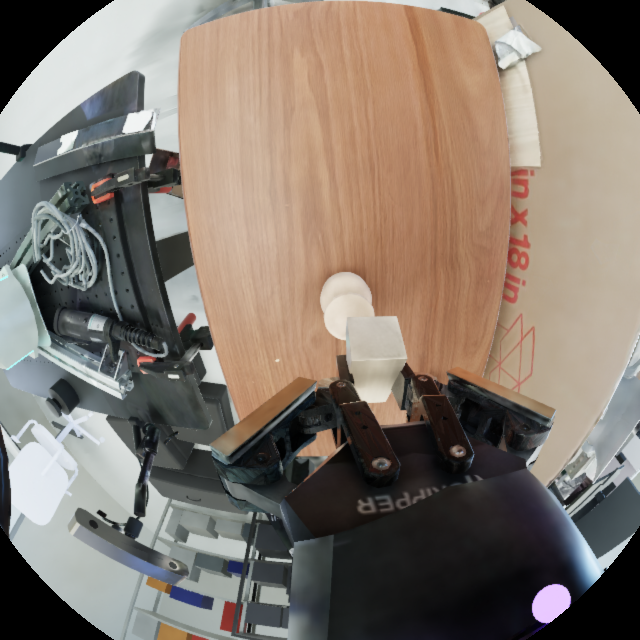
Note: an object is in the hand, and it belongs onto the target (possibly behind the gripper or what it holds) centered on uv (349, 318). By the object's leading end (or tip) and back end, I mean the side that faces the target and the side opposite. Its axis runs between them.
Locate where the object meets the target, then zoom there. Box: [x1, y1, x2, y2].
[270, 260, 440, 430]
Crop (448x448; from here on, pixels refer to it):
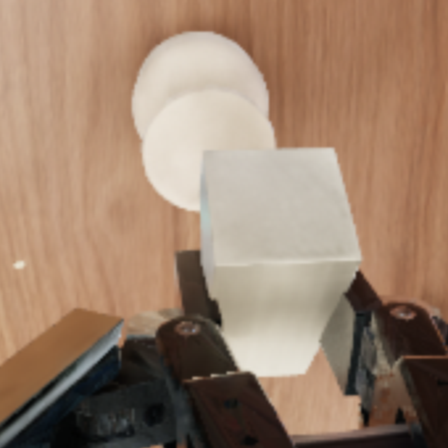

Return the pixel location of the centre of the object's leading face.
(253, 226)

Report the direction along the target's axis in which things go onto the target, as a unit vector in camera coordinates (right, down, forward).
[0.03, -0.42, 0.91]

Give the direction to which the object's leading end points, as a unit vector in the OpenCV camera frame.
[-0.01, -0.77, 0.63]

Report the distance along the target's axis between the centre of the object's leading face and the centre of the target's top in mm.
40.5 mm

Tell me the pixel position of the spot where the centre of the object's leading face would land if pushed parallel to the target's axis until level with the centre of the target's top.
(236, 157)

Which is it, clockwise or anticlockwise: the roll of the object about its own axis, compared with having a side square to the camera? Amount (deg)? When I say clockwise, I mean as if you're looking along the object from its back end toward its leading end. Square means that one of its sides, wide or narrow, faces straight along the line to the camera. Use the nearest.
clockwise, 11 degrees

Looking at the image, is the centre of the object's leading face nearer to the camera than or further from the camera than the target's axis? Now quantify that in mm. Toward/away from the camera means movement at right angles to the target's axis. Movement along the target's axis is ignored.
further, 3.0 mm

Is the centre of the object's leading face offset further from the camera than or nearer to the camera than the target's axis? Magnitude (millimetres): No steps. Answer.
further, 3.0 mm

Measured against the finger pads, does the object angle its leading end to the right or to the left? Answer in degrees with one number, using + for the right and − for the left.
0

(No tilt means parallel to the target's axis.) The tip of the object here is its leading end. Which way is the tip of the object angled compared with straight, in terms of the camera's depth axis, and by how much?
Toward the camera, 26°

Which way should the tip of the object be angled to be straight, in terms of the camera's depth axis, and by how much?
Away from the camera, 26°
